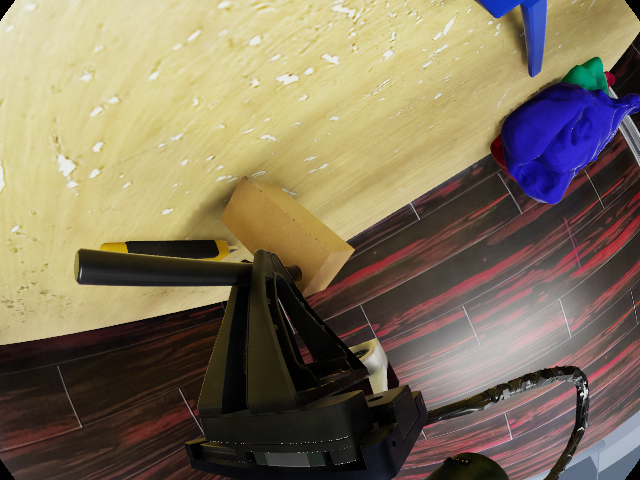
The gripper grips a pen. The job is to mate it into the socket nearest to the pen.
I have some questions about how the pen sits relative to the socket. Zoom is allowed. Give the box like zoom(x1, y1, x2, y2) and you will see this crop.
zoom(260, 240, 360, 340)
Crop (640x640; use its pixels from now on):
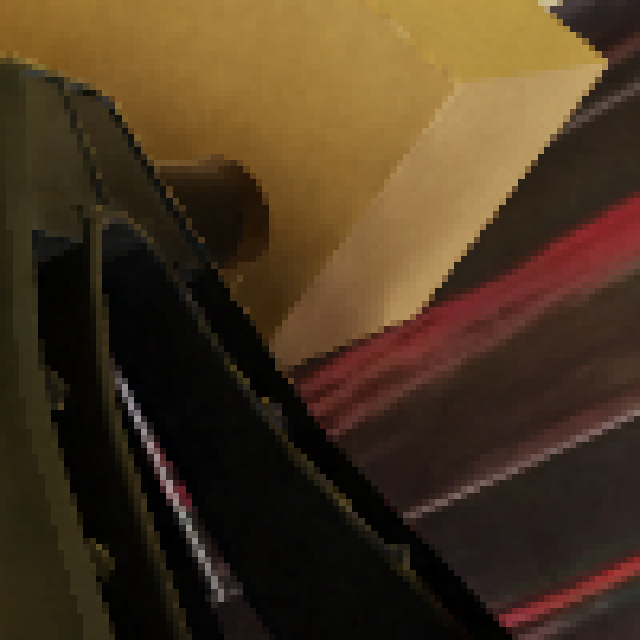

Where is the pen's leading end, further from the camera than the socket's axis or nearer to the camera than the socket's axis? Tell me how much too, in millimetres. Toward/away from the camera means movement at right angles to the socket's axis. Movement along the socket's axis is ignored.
0.9 mm nearer

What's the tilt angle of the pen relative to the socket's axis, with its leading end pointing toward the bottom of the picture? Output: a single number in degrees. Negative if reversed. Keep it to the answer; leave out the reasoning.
7.2
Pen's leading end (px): (200, 222)
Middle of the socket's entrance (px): (212, 220)
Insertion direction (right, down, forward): [0.43, -0.01, 0.90]
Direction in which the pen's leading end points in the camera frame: [0.46, 0.11, 0.88]
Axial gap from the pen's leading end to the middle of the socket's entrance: 3.6 mm
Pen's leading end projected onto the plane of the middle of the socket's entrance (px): (220, 217)
